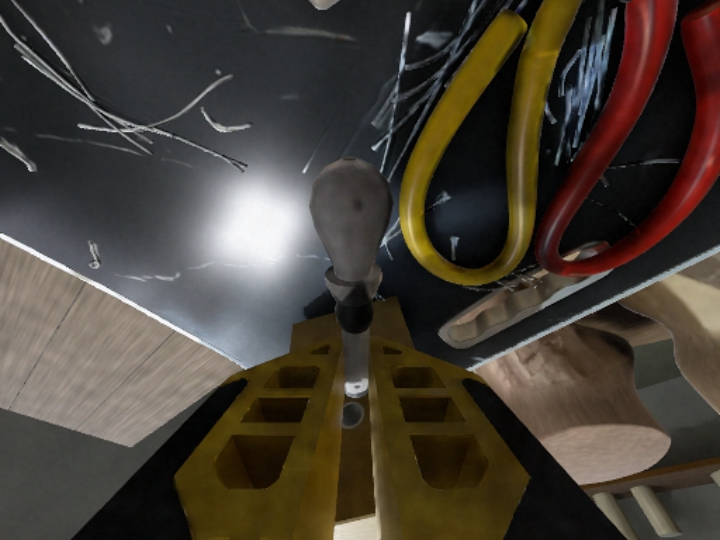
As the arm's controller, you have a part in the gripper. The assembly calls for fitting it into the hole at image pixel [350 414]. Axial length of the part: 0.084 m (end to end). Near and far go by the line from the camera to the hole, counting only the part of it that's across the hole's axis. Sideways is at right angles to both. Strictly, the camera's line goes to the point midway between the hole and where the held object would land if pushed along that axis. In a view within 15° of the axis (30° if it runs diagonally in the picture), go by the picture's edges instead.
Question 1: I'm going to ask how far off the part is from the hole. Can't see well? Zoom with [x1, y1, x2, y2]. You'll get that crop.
[280, 310, 430, 460]
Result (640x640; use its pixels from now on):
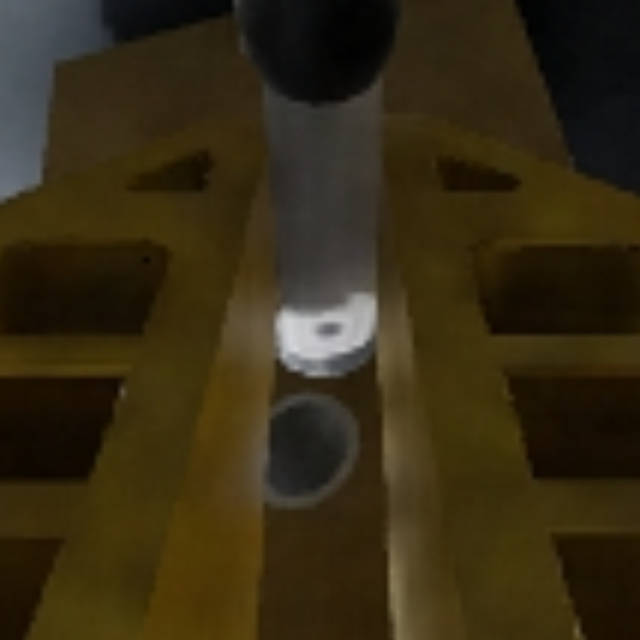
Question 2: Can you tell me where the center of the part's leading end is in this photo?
x=328, y=355
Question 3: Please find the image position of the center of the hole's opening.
x=300, y=448
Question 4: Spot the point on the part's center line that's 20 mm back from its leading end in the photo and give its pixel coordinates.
x=326, y=218
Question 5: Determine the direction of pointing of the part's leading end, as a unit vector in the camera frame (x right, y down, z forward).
[0.00, 0.80, 0.60]
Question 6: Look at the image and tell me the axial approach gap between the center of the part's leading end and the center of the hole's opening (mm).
18 mm
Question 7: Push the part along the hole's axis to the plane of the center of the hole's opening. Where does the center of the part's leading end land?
x=378, y=454
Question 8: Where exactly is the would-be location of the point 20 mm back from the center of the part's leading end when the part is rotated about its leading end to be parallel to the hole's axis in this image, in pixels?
x=262, y=222
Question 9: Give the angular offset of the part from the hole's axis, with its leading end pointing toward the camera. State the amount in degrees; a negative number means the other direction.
-7
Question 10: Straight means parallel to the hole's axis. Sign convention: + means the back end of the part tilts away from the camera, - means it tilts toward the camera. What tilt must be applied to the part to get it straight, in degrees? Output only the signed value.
+7
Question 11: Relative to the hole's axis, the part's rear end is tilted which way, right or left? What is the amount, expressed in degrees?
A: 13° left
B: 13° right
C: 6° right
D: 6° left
B
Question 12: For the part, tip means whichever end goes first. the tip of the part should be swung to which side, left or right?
right
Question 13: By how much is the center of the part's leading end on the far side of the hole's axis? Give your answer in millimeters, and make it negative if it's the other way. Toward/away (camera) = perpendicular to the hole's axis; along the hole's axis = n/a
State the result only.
-5
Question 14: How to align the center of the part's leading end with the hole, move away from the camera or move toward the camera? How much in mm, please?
away, 5 mm
